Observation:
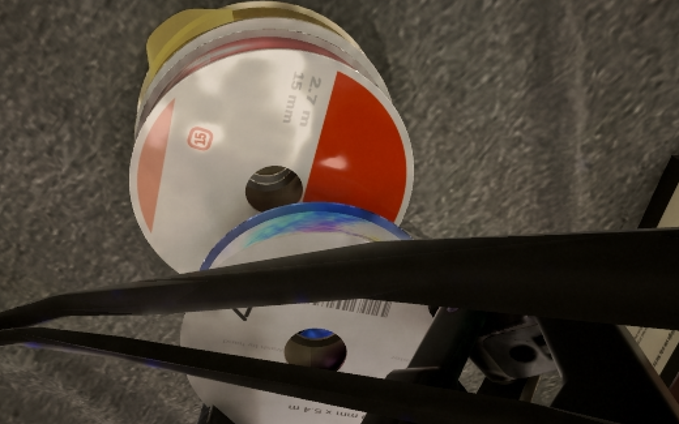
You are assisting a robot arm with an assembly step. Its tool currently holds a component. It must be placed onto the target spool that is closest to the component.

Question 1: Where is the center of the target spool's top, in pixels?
(273, 192)
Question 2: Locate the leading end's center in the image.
(315, 315)
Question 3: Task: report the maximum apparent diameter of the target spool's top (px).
286 px
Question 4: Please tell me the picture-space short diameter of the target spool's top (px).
249 px
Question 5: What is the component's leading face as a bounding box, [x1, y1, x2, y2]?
[191, 201, 441, 407]
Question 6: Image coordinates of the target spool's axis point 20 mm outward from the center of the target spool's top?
(279, 223)
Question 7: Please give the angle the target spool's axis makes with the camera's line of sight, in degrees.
30 degrees
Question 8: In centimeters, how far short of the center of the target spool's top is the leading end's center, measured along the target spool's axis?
3.37 cm
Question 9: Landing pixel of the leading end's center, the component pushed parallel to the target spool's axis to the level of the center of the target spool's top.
(302, 255)
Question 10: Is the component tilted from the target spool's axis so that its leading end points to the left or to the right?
right
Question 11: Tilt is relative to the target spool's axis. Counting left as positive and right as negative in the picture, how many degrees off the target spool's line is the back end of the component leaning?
6°
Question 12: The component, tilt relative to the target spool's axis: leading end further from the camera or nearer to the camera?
further
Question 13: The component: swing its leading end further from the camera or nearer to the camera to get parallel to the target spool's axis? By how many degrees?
nearer, 7 degrees
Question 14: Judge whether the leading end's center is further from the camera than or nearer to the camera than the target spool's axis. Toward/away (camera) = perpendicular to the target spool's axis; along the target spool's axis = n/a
further
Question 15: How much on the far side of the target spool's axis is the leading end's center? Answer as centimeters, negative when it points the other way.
2.93
